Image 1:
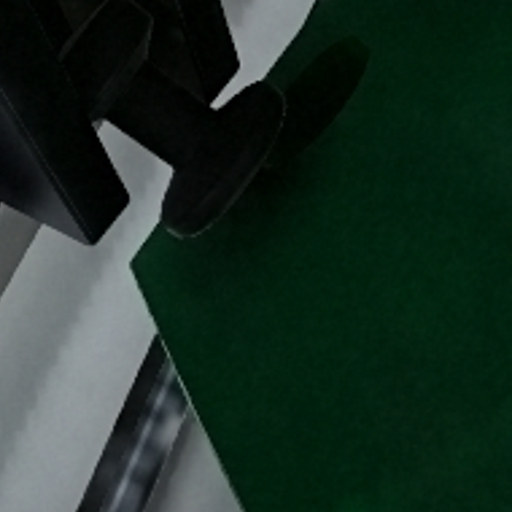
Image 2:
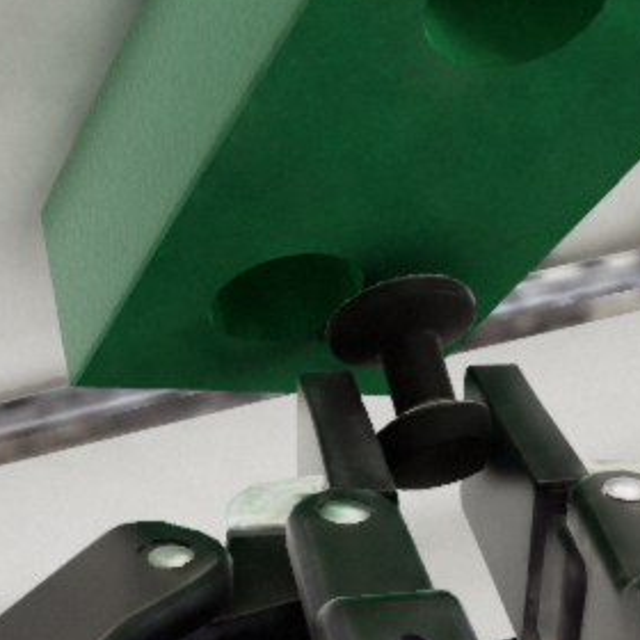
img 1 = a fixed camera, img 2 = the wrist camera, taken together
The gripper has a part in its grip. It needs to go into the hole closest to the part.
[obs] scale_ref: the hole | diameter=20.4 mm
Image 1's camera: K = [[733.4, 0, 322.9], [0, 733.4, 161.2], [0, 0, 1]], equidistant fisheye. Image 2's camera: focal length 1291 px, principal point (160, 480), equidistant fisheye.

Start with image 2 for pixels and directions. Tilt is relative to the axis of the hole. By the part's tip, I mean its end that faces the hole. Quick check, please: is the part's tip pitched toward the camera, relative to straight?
Yes
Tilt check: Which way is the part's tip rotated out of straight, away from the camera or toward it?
The tip is rotated 2° toward the camera.
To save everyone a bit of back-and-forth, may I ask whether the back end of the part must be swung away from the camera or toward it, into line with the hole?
Toward
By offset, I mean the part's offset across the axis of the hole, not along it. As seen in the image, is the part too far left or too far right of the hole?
Too far right
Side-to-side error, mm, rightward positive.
13.4 mm
